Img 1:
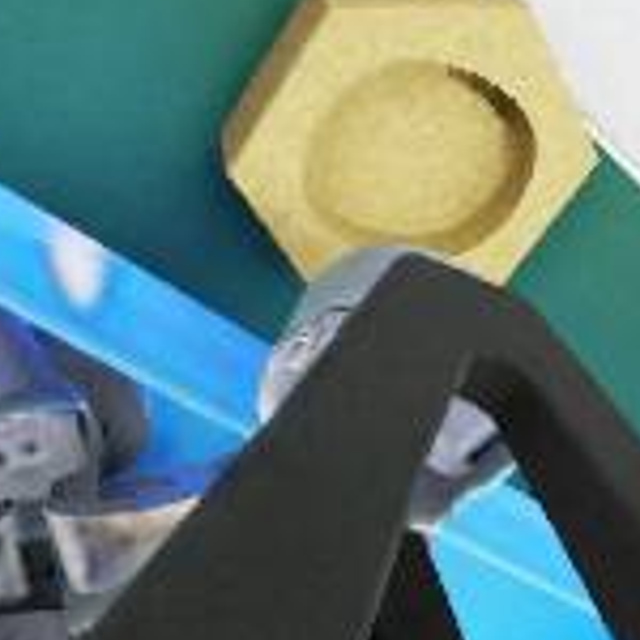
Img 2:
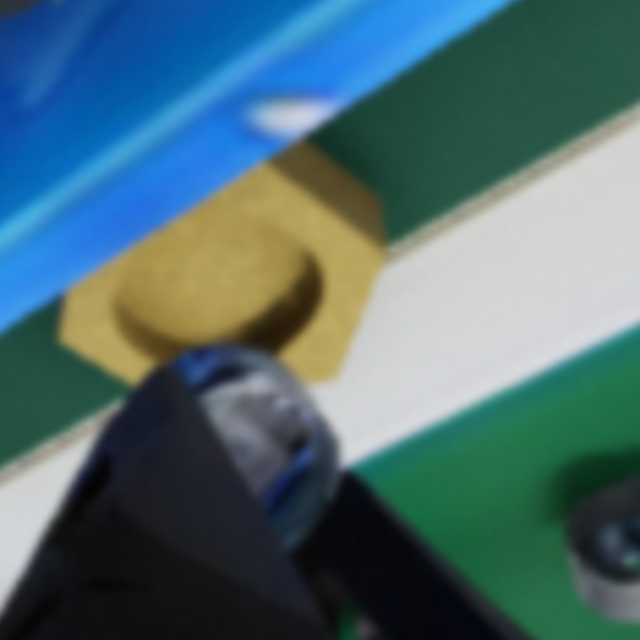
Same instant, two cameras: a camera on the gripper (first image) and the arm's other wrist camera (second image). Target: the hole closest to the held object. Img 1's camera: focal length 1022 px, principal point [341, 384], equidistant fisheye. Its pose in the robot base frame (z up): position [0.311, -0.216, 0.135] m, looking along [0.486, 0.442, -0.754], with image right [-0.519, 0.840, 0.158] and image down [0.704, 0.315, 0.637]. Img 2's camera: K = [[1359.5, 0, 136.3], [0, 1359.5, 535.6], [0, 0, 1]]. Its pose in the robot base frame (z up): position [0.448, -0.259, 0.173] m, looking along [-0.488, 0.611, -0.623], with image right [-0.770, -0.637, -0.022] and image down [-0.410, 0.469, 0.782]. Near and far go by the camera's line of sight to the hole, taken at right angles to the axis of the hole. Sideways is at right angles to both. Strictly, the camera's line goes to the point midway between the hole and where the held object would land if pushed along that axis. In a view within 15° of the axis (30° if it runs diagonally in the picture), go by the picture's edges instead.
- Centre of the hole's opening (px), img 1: [421, 166]
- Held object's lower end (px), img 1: [417, 358]
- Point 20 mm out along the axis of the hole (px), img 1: [457, 242]
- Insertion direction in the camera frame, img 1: [-0.16, -0.64, 0.75]
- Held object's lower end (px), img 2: [214, 443]
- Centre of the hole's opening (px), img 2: [216, 300]
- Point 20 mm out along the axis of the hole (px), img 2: [218, 393]
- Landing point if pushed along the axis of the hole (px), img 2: [211, 252]
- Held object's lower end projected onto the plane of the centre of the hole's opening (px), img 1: [356, 186]
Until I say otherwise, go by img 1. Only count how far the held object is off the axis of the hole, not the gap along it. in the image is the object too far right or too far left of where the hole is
too far left
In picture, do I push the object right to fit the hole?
Yes
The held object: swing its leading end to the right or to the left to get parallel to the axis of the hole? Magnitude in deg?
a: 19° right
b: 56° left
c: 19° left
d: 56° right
c
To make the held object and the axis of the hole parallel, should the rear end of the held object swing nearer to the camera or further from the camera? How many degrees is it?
Further, 14°
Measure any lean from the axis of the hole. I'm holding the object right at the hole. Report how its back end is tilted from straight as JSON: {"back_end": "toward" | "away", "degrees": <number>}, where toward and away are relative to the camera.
{"back_end": "toward", "degrees": 14}
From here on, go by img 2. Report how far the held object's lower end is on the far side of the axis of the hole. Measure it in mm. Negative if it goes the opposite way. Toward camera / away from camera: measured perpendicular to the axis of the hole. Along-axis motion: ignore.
-9.4
